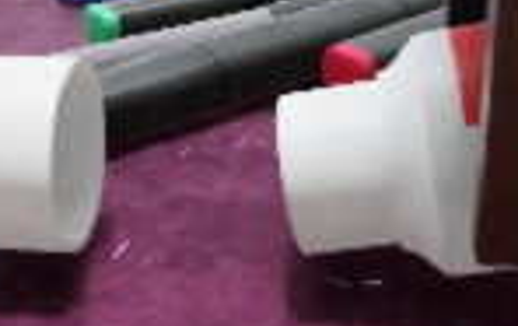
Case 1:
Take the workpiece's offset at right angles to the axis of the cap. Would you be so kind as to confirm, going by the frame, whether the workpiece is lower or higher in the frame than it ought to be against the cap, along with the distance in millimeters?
Lower, 1.5 mm
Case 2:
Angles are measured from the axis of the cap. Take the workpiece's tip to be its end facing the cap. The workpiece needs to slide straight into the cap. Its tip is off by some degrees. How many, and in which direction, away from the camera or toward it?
6 degrees, away from the camera.
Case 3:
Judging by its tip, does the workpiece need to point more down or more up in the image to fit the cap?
up
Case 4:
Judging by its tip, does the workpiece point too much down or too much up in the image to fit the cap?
down
